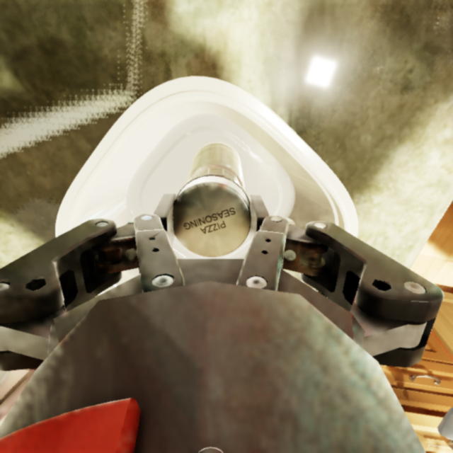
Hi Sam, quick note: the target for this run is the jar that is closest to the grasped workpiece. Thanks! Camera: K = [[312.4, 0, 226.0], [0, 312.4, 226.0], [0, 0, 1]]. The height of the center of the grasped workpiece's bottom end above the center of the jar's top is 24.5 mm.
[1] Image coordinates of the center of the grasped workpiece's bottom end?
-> (212, 212)
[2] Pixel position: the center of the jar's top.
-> (214, 200)
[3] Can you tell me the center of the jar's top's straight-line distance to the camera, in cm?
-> 20.4 cm
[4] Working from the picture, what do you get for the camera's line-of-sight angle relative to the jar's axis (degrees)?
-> 23 degrees
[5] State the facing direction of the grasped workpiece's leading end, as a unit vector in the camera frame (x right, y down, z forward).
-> [0.02, -0.38, 0.93]
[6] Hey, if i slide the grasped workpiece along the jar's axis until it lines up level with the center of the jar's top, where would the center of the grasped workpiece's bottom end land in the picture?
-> (213, 196)
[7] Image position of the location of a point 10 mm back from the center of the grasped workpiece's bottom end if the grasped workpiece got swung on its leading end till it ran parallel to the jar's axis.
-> (211, 220)
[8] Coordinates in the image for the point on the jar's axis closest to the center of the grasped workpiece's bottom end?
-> (213, 216)
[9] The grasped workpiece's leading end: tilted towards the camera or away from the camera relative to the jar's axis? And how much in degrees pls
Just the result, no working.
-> Away, 5 degrees
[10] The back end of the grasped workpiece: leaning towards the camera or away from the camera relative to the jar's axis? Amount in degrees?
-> Towards, 5 degrees
